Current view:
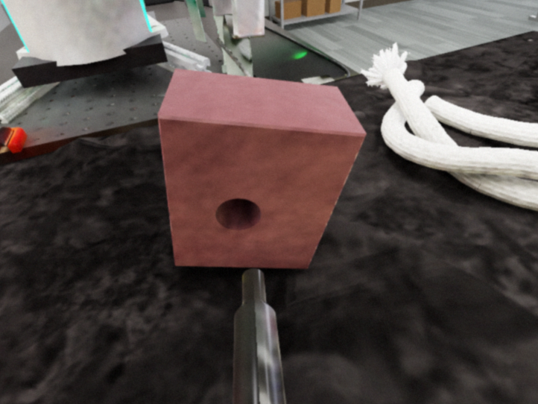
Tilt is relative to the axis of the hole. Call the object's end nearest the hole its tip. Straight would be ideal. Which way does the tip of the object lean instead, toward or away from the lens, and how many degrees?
Away from the lens, 11°
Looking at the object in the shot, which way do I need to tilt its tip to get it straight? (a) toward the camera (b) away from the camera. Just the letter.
a
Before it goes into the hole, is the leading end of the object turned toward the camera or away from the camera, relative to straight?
away
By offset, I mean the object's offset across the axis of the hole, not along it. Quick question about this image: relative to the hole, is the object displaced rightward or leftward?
It's displaced rightward.
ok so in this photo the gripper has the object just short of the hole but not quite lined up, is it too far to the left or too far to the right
too far to the right
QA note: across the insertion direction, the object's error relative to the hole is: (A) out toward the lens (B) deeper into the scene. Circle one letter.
A
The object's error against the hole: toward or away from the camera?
Toward
